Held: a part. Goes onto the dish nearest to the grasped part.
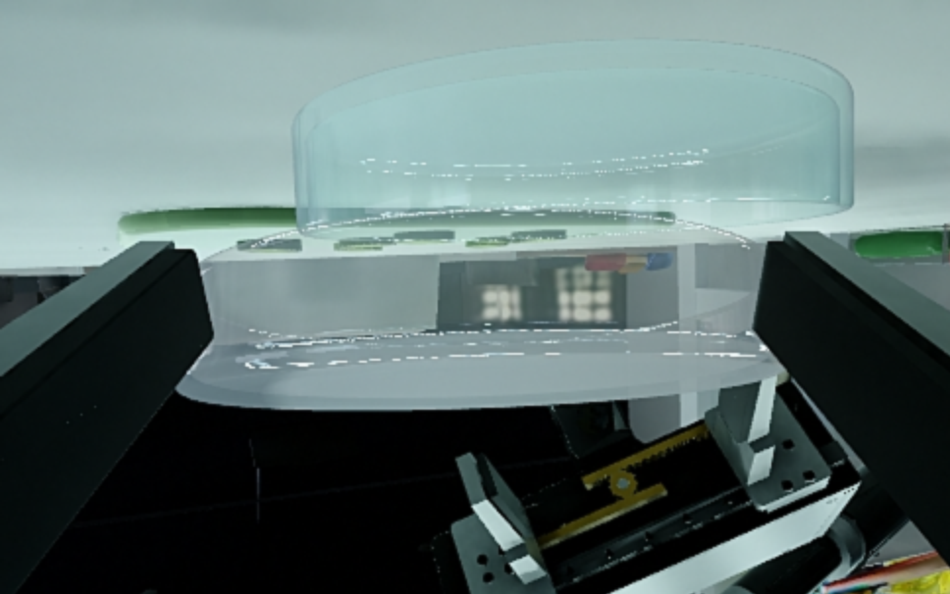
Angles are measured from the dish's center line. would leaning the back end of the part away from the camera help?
yes
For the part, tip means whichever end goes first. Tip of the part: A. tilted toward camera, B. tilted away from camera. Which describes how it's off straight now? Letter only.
B
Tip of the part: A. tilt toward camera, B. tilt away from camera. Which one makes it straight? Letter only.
A
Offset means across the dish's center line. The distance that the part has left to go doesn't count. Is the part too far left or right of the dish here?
left
